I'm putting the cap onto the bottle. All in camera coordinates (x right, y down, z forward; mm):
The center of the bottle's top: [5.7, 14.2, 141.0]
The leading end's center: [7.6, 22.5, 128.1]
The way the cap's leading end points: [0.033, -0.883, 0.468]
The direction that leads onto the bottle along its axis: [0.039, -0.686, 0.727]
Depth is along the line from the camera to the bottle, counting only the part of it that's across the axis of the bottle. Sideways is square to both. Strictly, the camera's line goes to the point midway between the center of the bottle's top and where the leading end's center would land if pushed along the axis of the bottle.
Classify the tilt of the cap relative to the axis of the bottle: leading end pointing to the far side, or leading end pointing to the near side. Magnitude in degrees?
near side, 19°

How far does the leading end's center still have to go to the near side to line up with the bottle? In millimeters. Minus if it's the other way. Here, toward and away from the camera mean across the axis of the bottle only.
-3

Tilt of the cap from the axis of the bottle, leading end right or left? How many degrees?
0°

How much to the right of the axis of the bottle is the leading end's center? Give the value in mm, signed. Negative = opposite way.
3
